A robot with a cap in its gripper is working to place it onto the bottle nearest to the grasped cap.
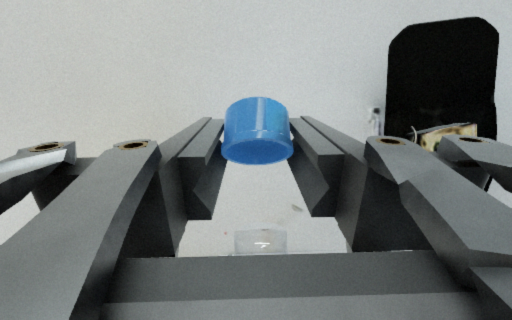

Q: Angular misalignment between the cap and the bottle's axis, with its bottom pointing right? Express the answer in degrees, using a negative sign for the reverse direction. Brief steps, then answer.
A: Bottom at (257, 153)
20 mm back along its center line: (256, 116)
If it were straight, that would be at (255, 109)
The difference has a component of 0.8 px right
At about 2.14 px/mm, that's 0.8 / 2.14 = 0.4 mm
Its back end leans asin(0.4 / 20) = 1° that way, so its bottom points left
Final answer: -1

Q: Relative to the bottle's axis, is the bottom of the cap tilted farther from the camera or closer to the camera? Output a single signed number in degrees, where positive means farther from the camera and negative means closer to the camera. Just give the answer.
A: -27

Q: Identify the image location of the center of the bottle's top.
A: (260, 232)

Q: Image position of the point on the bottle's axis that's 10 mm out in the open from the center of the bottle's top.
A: (259, 213)

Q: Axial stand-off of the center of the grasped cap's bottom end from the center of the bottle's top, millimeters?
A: 38.8 mm

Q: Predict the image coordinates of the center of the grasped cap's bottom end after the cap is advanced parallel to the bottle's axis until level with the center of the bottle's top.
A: (260, 234)
